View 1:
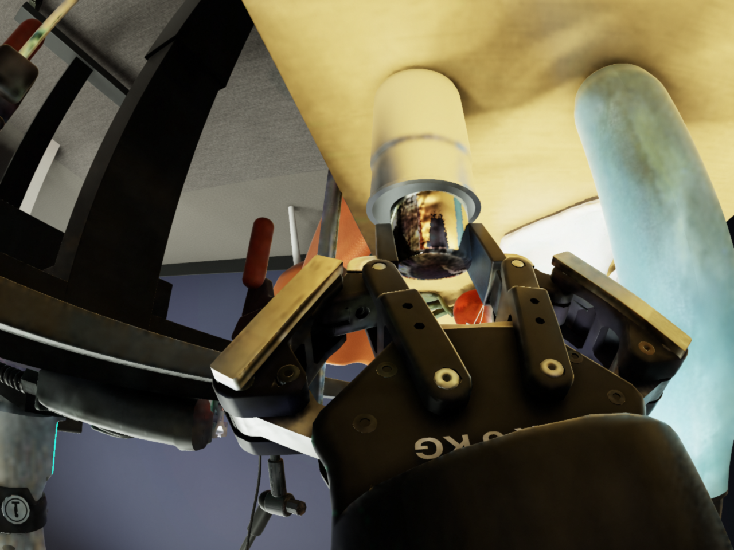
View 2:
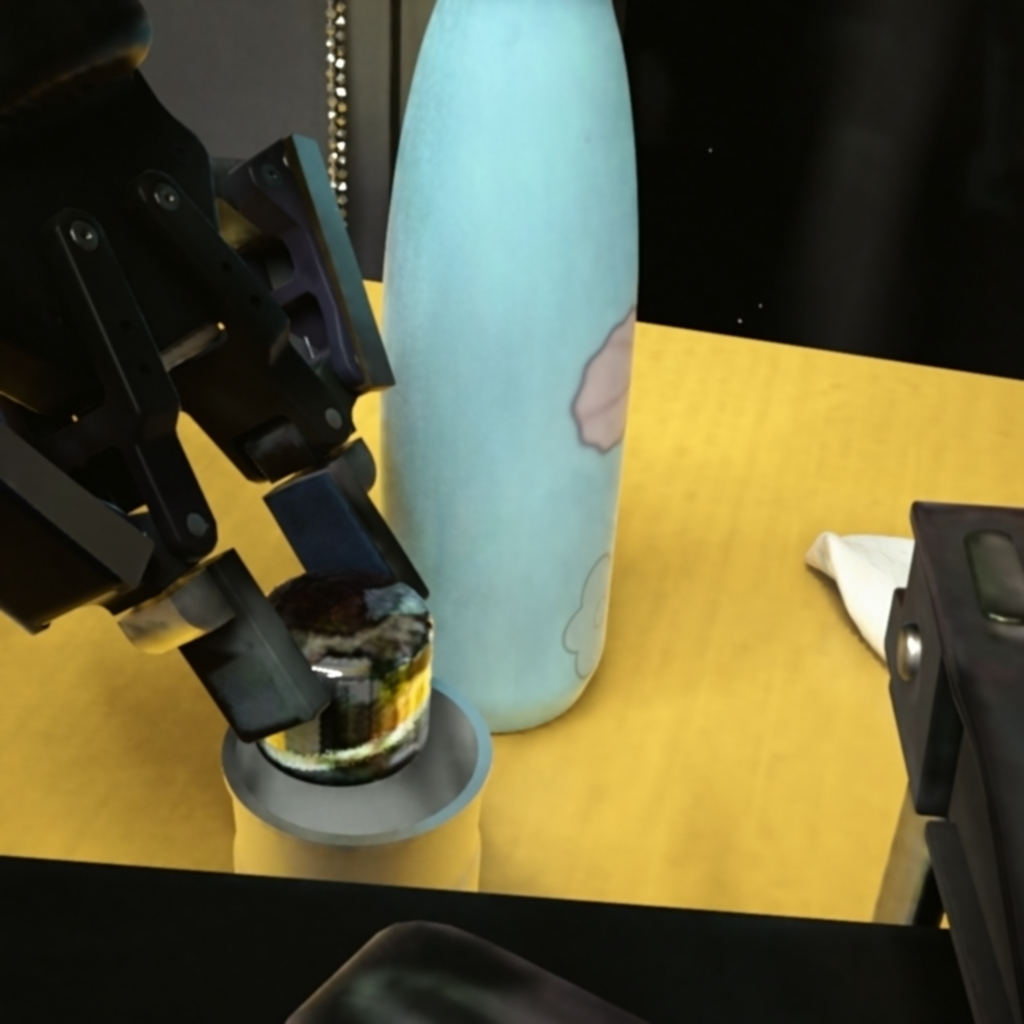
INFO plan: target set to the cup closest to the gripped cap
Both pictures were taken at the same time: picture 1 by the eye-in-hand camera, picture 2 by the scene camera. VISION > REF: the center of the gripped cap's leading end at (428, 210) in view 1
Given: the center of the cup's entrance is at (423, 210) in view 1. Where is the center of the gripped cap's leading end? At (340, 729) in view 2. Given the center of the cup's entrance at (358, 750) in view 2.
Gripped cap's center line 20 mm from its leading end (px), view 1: (430, 247)
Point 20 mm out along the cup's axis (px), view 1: (425, 246)
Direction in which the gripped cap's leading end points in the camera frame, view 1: [0.02, -0.94, 0.34]
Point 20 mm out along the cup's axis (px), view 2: (357, 678)
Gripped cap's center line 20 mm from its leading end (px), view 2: (340, 656)
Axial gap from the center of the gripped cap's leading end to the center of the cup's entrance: 3 mm
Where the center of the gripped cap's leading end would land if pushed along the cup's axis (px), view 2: (340, 738)
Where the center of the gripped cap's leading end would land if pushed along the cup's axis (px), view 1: (428, 205)
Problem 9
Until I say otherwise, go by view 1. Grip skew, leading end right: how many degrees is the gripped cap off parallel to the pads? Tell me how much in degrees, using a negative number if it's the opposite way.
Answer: 2
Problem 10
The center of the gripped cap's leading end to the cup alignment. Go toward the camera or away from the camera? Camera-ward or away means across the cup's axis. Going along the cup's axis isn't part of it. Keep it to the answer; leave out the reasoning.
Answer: Away
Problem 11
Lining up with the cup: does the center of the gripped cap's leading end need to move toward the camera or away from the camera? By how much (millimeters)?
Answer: 5 mm away
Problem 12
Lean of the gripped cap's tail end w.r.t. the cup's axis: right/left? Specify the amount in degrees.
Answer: 1 deg right
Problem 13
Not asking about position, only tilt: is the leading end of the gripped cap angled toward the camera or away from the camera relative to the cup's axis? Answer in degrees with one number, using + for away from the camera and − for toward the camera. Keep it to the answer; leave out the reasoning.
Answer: 0
